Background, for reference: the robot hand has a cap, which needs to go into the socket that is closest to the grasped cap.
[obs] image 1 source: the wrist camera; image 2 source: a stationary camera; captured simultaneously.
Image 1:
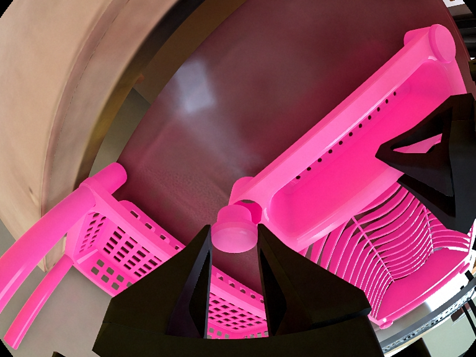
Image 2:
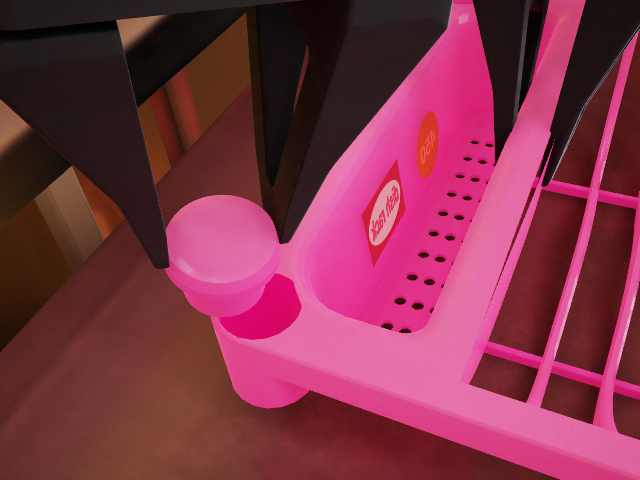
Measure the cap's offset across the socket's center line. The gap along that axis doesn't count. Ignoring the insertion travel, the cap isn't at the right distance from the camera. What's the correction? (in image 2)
Bring it closer to the camera.

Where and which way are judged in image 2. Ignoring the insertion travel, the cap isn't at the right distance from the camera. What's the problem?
It's too far from the camera.

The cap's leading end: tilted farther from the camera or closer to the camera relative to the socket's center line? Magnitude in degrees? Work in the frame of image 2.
Farther, 11°

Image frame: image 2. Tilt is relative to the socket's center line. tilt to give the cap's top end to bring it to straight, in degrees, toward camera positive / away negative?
-11°

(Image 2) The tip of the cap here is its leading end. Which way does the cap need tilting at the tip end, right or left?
Right

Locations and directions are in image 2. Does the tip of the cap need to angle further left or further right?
Further right

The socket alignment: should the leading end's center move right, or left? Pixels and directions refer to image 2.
Right

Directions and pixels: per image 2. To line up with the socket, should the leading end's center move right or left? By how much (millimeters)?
Right, 8 mm

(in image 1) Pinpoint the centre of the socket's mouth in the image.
(246, 213)

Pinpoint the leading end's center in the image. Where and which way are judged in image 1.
(234, 216)

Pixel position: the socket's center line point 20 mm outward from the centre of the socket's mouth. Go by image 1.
(244, 232)

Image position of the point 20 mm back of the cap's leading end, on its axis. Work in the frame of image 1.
(234, 241)

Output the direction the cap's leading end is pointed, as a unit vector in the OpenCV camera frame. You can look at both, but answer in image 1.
[-0.02, -0.61, 0.79]

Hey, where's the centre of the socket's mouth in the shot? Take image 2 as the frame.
(260, 304)

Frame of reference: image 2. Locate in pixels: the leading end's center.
(224, 281)

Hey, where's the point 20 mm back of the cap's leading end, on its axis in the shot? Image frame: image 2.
(221, 236)

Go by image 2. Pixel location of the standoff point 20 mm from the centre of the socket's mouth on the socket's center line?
(248, 254)

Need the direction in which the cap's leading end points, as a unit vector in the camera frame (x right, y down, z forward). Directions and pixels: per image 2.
[-0.08, 0.60, 0.80]

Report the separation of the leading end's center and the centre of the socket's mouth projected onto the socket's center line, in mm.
9 mm

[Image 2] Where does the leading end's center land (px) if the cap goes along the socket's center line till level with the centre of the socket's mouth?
(230, 303)

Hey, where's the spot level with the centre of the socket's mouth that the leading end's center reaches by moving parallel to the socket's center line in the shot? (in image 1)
(235, 208)

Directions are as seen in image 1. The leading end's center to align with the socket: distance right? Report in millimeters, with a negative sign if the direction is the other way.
8
